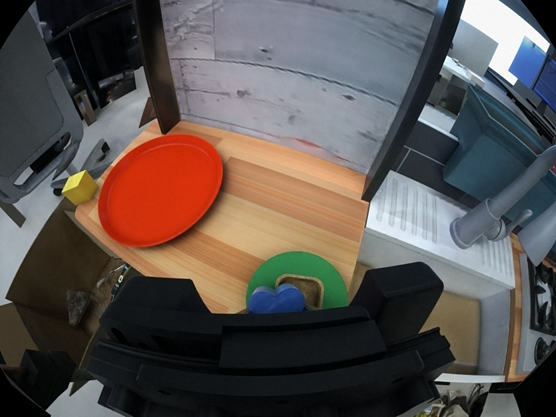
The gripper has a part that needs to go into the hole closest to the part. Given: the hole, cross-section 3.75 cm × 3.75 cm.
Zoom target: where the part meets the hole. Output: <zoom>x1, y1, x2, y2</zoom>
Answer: <zoom>180, 240, 330, 390</zoom>
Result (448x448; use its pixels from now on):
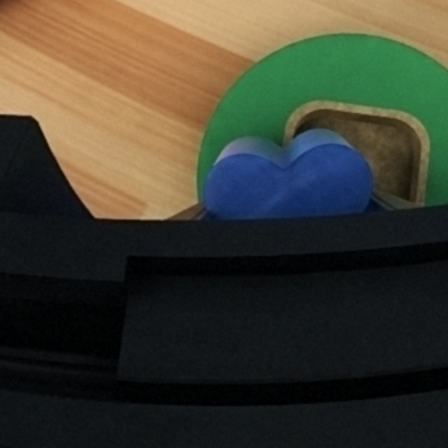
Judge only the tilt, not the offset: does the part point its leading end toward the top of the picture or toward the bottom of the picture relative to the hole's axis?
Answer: Up
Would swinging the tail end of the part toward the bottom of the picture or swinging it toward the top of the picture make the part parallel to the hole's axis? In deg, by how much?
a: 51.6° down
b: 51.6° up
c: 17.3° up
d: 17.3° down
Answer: c
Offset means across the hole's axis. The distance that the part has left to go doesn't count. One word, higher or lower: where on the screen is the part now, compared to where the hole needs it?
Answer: lower
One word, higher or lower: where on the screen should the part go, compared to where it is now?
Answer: higher
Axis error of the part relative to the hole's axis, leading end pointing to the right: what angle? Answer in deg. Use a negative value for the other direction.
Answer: 1.1
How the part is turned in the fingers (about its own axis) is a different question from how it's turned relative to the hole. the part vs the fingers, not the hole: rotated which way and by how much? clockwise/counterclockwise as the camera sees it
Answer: counterclockwise, 3.4°
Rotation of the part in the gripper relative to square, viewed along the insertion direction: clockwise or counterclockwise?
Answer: Counterclockwise
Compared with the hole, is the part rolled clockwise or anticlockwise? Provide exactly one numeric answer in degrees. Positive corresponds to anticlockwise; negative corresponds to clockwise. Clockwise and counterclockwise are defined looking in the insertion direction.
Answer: 15.7
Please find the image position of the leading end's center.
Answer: (288,197)
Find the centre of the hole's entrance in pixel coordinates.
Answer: (353,176)
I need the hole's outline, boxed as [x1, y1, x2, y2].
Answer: [277, 104, 424, 247]
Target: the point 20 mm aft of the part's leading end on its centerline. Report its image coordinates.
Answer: (290,212)
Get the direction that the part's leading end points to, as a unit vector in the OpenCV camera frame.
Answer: [-0.02, 0.25, 0.97]
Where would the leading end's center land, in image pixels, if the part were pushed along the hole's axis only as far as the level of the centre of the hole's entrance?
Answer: (287,200)
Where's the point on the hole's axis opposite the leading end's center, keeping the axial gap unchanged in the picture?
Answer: (356,172)
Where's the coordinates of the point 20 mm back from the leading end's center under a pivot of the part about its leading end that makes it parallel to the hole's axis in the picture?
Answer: (292,188)
